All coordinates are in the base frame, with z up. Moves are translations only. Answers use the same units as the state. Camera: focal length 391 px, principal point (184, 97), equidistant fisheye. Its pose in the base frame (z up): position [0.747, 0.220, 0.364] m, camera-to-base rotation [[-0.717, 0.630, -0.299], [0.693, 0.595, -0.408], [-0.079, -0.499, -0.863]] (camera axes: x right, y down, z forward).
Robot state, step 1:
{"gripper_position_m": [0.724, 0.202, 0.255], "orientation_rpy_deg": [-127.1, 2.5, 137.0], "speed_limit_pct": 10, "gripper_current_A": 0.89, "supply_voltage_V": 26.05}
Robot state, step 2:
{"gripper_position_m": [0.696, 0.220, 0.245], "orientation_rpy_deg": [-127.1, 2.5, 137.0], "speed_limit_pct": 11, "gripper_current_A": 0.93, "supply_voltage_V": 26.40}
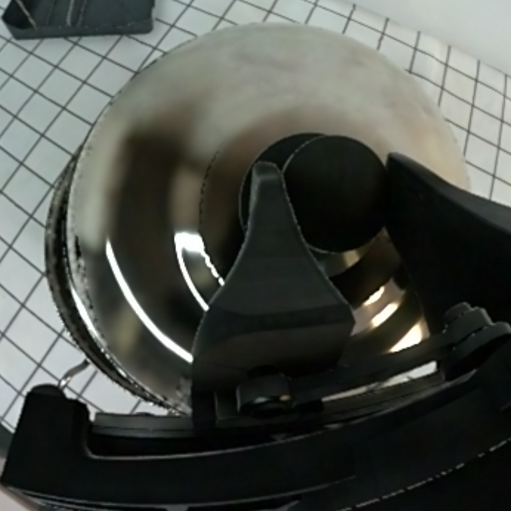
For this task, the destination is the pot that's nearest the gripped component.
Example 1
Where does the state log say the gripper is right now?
[0.696, 0.220, 0.245]
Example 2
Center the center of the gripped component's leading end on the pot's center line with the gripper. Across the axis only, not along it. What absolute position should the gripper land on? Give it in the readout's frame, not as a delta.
[0.716, 0.197, 0.245]
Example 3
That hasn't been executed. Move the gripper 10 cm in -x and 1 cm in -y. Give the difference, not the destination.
[-0.100, -0.010, 0.000]
